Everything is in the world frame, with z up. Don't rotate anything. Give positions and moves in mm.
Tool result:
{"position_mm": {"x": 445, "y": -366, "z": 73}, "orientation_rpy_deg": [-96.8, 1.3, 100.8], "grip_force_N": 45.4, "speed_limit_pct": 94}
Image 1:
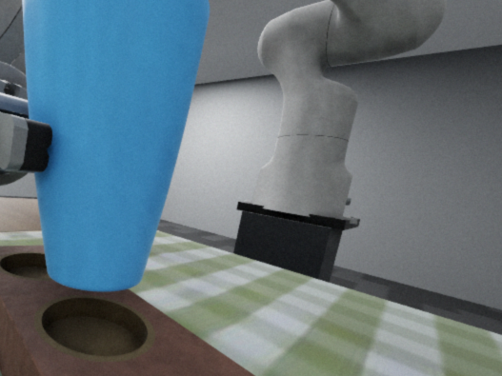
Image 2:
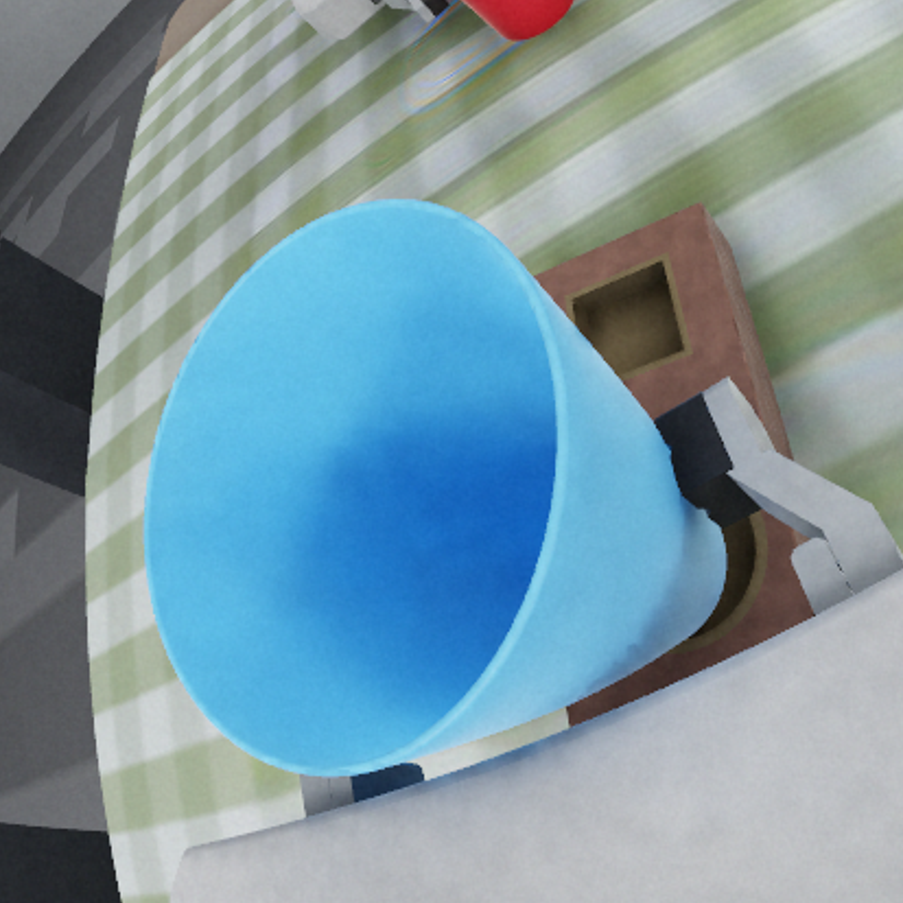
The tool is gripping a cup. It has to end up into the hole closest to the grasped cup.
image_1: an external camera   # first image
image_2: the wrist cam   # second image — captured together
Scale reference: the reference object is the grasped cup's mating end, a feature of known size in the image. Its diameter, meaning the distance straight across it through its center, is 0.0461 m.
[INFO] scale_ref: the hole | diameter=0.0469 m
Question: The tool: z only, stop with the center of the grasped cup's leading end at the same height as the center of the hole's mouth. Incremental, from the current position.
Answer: {"x": 0, "y": 0, "z": -19}
